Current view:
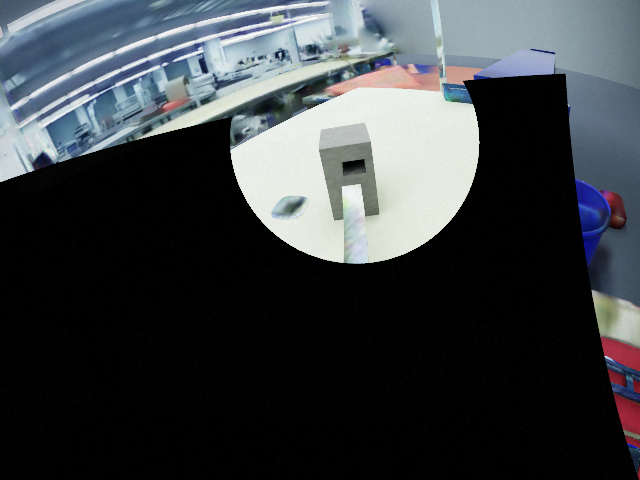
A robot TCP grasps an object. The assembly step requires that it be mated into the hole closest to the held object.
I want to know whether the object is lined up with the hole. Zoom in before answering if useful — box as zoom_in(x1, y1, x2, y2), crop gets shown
zoom_in(290, 130, 400, 240)
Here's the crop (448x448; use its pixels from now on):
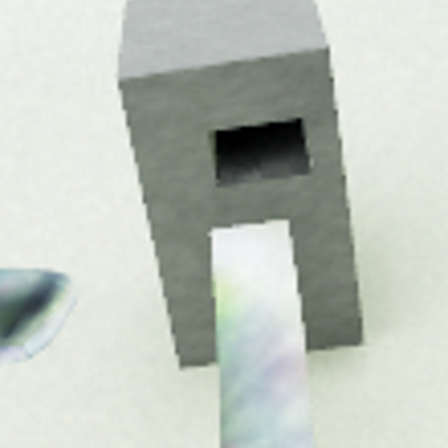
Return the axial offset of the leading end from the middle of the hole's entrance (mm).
27.9 mm
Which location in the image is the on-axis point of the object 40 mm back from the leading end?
(264, 375)
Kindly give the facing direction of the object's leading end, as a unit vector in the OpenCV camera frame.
[0.02, -0.70, 0.71]
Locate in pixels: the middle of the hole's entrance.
(260, 152)
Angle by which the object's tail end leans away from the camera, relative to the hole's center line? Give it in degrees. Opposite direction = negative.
6
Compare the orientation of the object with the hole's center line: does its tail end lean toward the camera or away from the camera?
away
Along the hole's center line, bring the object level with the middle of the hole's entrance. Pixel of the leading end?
(245, 178)
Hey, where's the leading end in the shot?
(251, 241)
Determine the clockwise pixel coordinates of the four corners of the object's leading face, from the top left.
(210, 229), (287, 220), (291, 253), (216, 262)
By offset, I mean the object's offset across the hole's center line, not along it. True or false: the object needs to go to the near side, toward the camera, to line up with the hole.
True
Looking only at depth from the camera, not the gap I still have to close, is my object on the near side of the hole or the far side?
It's on the far side.
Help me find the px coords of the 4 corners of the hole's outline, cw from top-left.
(208, 131), (304, 117), (311, 173), (218, 187)
